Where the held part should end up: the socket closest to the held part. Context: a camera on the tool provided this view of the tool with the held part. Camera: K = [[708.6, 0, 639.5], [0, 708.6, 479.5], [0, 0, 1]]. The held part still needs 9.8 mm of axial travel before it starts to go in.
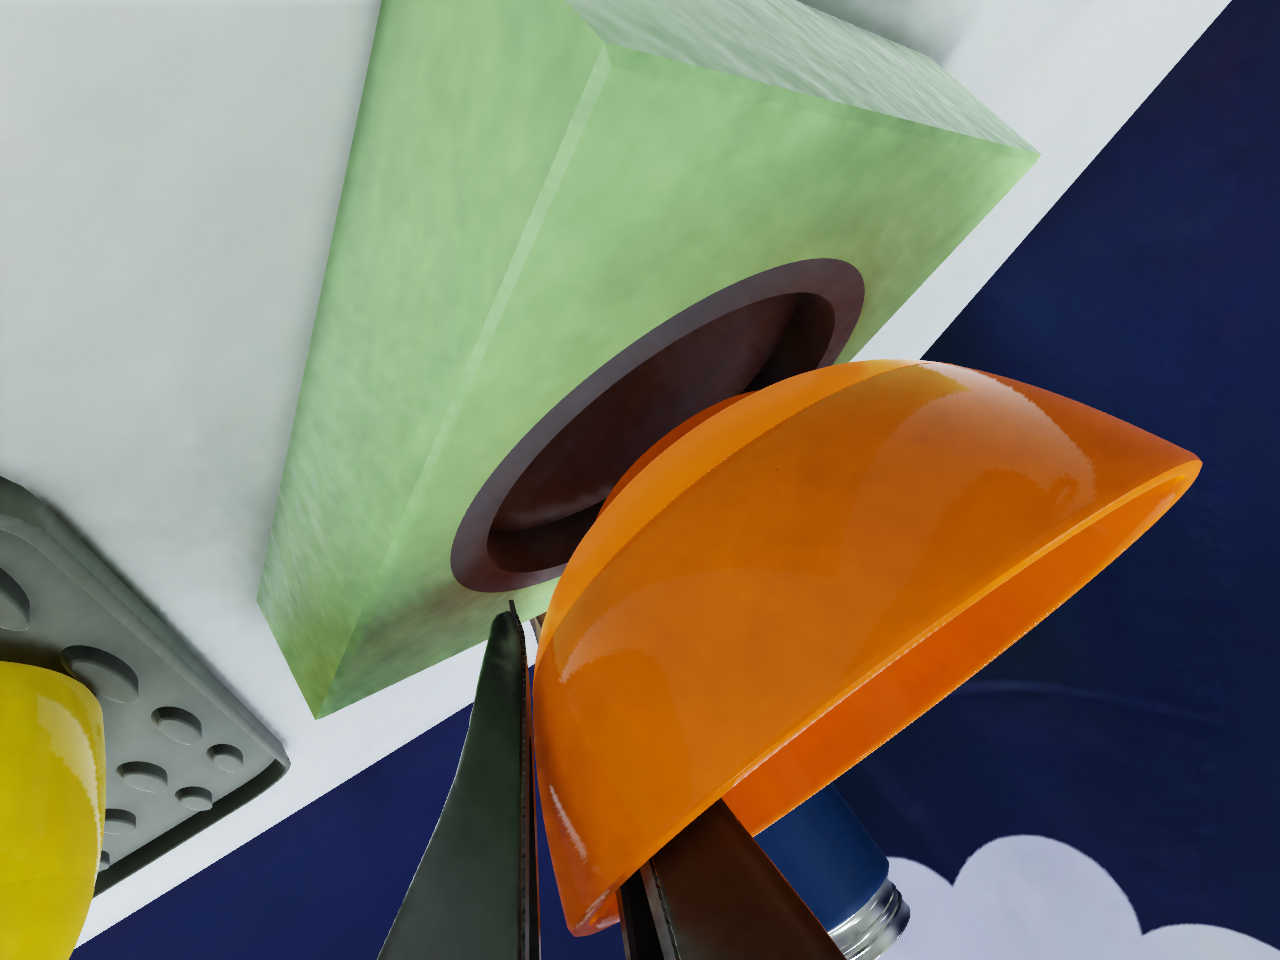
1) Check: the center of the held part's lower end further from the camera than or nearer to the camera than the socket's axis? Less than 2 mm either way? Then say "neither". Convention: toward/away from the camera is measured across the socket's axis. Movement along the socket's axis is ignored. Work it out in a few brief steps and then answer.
Leading end at (702,488), socket at (669,449)
Gap along the axis ≈ 9.8 mm
Pushed straight in, it lands at (674,452)
Its miss has a component of 5.9 px further from the camera
Scale that way ≈ 1.46 px/mm
Offset = 5.9 / 1.46 = 4.0 mm
So: Further
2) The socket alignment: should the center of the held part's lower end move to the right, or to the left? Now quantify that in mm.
Left, 0.6 mm
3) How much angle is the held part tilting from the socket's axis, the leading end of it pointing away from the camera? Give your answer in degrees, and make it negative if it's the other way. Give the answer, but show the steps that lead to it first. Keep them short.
If it were straight, the held part would be seen about 77° from end-on
It's seen about 64° from end-on
Its rear end leans 77 - 64 = 13° nearer to the camera, so its leading end points further from the camera
So: 13
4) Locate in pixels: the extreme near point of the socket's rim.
(616,381)
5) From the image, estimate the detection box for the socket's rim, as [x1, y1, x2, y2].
[487, 293, 834, 572]
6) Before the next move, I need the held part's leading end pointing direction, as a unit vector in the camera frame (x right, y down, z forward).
[-0.52, -0.70, 0.49]
